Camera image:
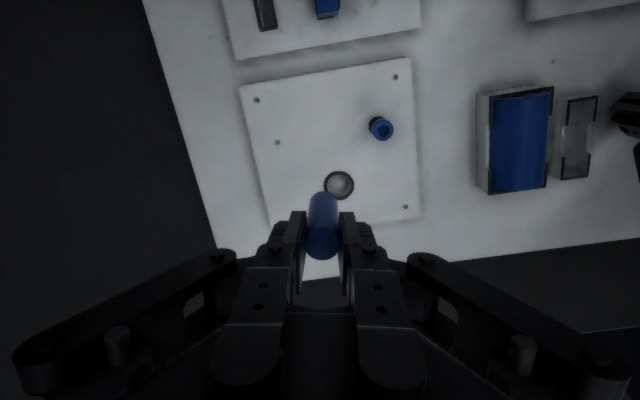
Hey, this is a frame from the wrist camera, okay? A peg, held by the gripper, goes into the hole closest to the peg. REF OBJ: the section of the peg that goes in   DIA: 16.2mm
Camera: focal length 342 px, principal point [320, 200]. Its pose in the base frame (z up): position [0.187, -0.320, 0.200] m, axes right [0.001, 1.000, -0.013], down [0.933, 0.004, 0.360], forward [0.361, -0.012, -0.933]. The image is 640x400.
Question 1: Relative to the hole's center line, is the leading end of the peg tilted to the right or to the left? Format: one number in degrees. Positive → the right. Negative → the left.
+1
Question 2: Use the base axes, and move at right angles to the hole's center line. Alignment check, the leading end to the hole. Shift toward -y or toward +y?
+y
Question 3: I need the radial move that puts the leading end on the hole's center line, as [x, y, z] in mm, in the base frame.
[5.5, 10.9, 0.0]
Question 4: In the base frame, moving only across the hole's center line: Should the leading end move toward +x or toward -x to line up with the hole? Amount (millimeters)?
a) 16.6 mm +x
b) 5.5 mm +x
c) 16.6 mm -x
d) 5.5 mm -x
b
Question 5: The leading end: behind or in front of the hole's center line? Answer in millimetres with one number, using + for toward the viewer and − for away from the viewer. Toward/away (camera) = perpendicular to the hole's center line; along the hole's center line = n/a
+6.2
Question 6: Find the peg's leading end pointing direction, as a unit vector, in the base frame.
[0.02, 0.01, -1.00]
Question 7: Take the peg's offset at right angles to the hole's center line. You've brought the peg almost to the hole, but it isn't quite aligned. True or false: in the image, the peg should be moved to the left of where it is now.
False
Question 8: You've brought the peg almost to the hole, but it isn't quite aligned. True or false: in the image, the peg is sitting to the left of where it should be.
True
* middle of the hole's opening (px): [339, 185]
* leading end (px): [323, 204]
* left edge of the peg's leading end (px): [309, 205]
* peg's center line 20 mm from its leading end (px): [322, 217]
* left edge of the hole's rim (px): [326, 186]
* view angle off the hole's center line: 19 deg
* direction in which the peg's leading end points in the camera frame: [0.03, -0.34, 0.94]
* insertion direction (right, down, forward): [0.01, -0.36, 0.93]
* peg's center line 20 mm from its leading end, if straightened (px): [323, 218]
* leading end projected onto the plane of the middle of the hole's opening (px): [323, 178]
